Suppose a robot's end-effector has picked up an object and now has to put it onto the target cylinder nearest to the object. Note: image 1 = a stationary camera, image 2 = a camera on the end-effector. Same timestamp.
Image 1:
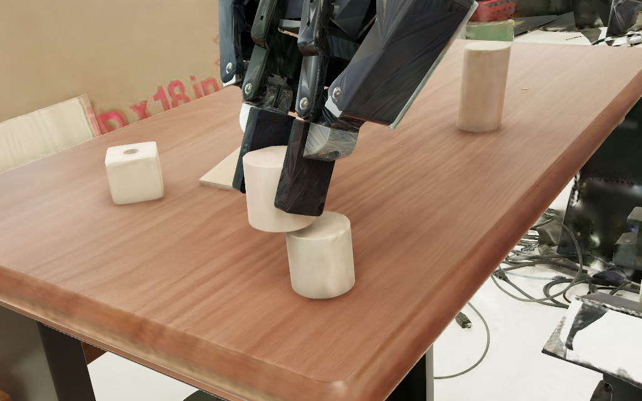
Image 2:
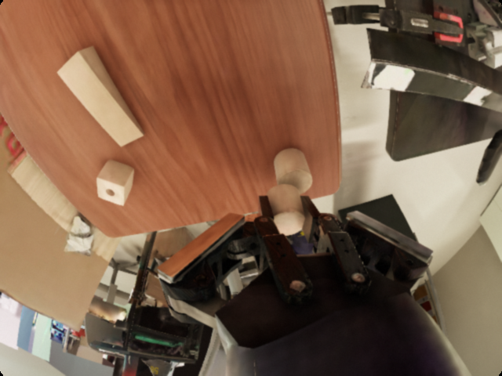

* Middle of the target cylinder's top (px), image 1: [317, 223]
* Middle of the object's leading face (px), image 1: [282, 219]
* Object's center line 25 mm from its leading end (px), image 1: [278, 165]
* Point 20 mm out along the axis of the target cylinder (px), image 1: [313, 181]
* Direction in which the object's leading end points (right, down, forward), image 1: [0.04, 0.93, 0.36]
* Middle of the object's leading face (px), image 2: [282, 197]
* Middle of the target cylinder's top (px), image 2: [295, 183]
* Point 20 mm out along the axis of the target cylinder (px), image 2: [299, 202]
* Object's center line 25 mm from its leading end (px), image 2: [286, 220]
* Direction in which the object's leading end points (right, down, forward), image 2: [-0.03, -0.67, 0.75]
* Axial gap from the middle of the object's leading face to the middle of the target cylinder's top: 3 mm
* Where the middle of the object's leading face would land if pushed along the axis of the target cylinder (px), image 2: [281, 194]
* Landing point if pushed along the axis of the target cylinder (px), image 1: [282, 226]
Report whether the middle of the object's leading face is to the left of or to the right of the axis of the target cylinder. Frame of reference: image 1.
Left
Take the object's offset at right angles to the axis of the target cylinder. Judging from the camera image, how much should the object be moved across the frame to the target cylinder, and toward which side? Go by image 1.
15 mm toward the right
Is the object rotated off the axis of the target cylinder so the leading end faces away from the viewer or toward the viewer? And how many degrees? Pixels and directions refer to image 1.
Toward, 2°
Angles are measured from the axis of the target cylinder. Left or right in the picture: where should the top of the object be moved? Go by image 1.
Left
